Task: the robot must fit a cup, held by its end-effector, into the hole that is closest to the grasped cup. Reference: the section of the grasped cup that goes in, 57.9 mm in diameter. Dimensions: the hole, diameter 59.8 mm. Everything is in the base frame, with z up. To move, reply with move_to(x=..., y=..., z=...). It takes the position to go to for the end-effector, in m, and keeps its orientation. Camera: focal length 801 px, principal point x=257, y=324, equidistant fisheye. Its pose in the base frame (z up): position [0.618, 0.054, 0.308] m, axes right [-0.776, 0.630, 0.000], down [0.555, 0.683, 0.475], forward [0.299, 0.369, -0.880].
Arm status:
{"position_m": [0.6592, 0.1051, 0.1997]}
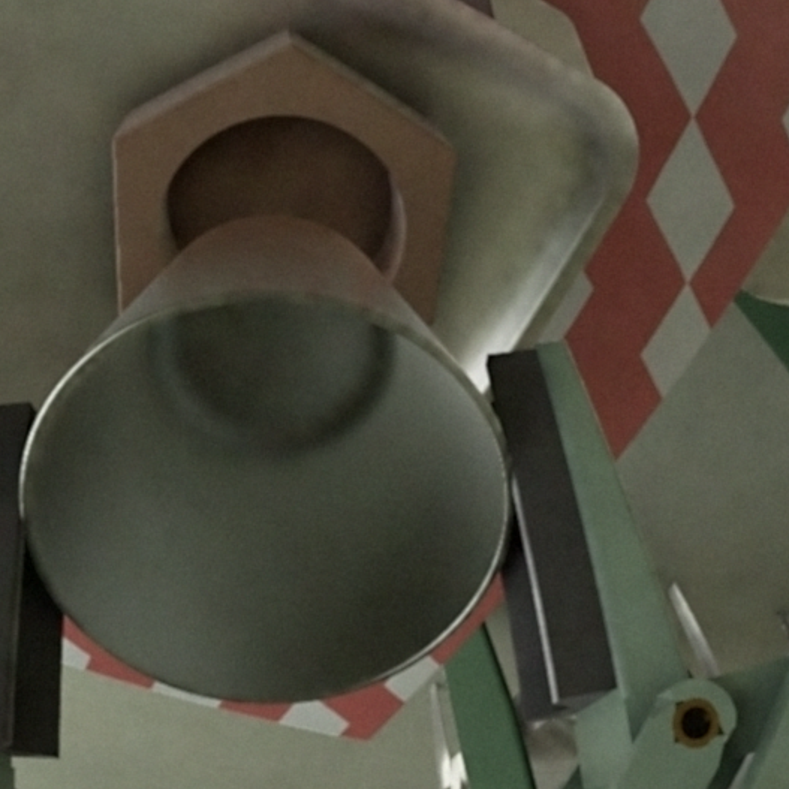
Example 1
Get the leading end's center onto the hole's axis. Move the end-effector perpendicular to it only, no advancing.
move_to(x=0.6487, y=0.0966, z=0.1997)
